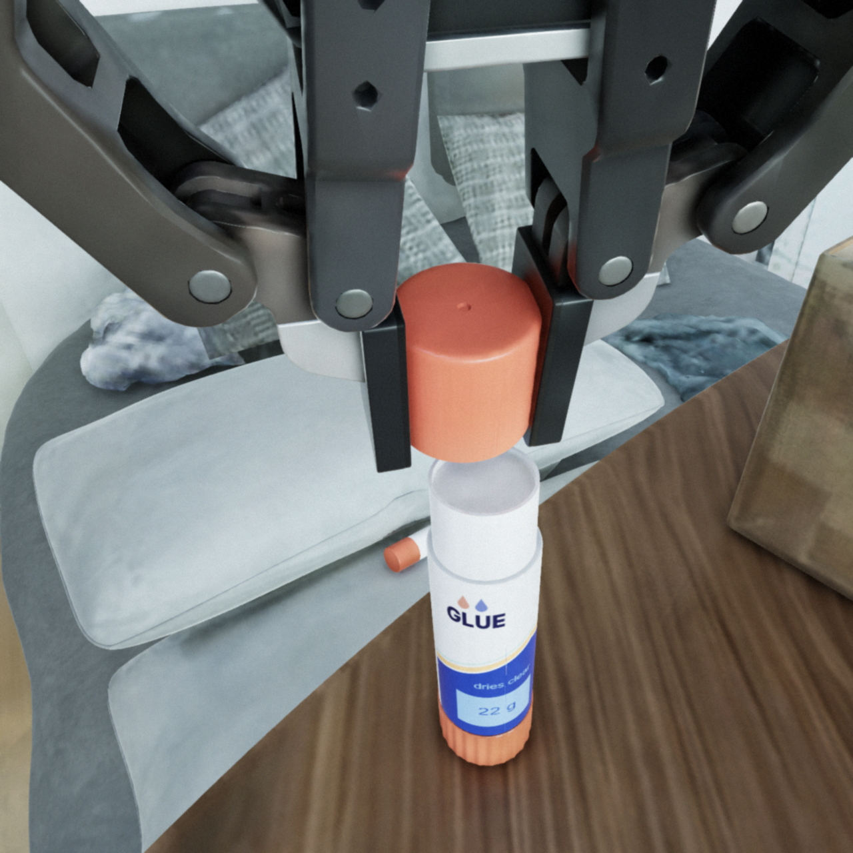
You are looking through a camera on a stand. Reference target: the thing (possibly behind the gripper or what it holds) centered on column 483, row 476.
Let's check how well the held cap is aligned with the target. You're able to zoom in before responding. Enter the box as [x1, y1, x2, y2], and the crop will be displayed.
[250, 240, 670, 660]
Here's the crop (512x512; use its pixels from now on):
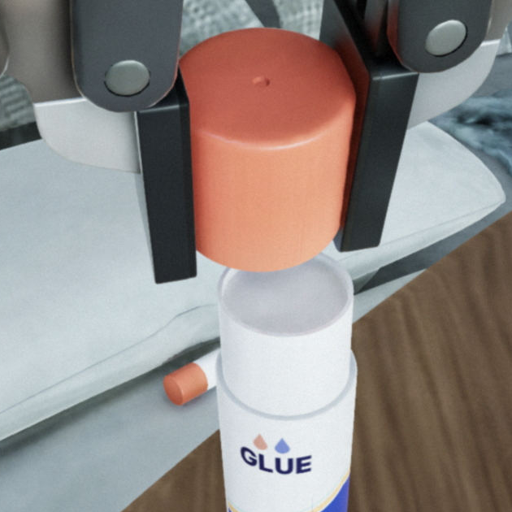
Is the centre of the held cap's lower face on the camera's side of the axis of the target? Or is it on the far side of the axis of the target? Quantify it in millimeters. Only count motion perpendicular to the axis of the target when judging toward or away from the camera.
3.3 mm to the far side
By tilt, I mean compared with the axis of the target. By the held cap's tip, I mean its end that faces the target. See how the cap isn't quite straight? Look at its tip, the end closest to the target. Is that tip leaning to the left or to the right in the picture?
Left
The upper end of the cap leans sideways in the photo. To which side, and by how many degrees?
Right, 2°
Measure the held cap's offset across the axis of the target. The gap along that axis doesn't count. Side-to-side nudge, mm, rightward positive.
4.1 mm
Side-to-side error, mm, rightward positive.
-4.1 mm
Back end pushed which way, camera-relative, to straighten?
Away from the camera.
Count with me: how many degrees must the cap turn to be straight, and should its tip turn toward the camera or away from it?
11 degrees, toward the camera.
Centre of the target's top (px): (284, 288)
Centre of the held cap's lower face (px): (258, 207)
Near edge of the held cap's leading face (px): (258, 273)
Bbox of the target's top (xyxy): [217, 244, 353, 336]
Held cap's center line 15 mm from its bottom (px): (260, 139)
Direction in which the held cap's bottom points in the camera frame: [0.03, 0.66, 0.75]
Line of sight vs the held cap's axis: 42°
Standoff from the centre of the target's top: 14.6 mm
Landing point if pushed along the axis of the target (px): (260, 275)
